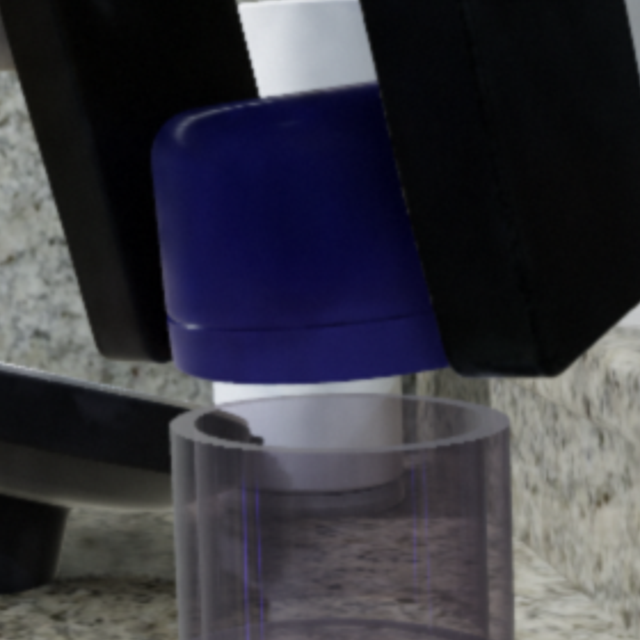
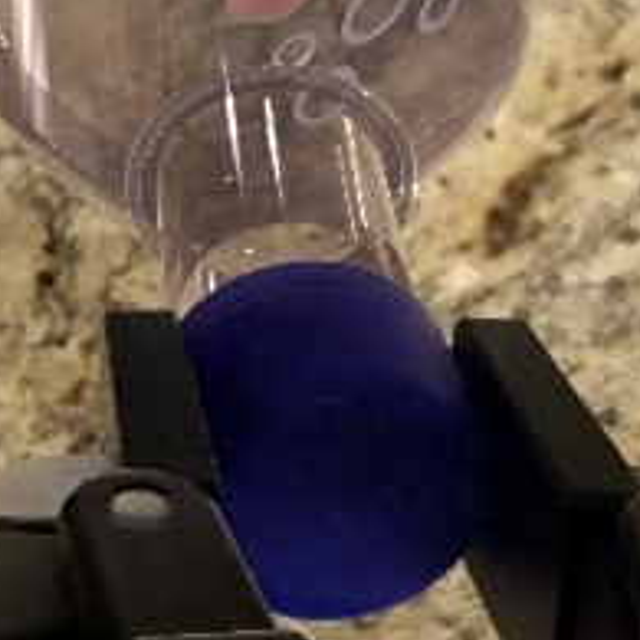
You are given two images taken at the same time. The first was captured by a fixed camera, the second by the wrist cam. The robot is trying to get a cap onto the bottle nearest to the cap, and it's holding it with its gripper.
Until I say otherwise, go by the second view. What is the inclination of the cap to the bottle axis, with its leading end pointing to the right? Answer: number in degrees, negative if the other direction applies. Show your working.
Leading end at (301, 385)
10 mm back along its center line: (317, 448)
If it were straight, that would be at (312, 456)
The difference has a component of 6.4 px to the right
At about 10.6 px/mm, that's 6.4 / 10.6 = 0.6 mm
Its rear end leans asin(0.6 / 10) = 3° that way, so its leading end points to the left
=> -3
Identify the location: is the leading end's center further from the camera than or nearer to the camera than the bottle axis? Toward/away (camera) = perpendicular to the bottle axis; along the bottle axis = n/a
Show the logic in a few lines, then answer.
The second view: leading end at (301, 385), bottle at (287, 307)
The first view: leading end at (361, 341), bottle at (336, 419)
Let g be the gap along the axis, d the offset away from the second view's camera, and s the offset to the right in the second view
s ≈ 0.2 mm
In the second view it looks 7.8 mm out along the axis: 0.64 g + 0.77 d = 7.8
In the first view it looks 6.2 mm out along the axis: 0.98 g + 0.16 d + 0.07 s = 6.2
Solving: g = 5.4 mm, d = 5.7 mm
=> further
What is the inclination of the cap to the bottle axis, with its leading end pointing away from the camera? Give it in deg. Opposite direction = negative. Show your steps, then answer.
If it were straight, the cap would be seen about 42° from end-on
It's seen about 37° from end-on
Its rear end leans 42 - 37 = 5° nearer to the camera, so its leading end points further from the camera
=> +5
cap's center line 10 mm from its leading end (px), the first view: (346, 215)
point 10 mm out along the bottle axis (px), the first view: (332, 288)
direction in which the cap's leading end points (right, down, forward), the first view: [0.15, 0.98, 0.12]
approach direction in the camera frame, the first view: [0.05, 1.00, 0.08]
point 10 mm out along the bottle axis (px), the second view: (297, 374)
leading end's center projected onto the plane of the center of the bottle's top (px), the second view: (296, 350)
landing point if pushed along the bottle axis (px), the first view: (363, 407)
